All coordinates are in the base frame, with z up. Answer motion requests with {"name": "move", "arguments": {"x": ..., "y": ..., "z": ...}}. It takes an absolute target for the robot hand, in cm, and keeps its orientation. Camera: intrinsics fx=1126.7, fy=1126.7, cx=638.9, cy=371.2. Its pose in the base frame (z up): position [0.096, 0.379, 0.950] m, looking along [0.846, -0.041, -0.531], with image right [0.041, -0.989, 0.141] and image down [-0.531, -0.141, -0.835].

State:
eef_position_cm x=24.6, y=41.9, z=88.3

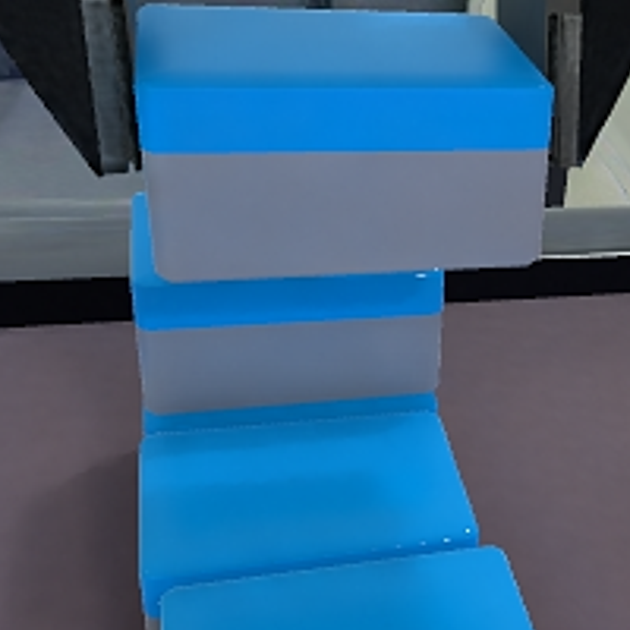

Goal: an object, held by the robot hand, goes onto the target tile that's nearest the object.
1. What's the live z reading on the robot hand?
88.3
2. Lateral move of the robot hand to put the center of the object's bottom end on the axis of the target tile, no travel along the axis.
{"name": "move", "arguments": {"x": 24.2, "y": 42.4, "z": 88.3}}
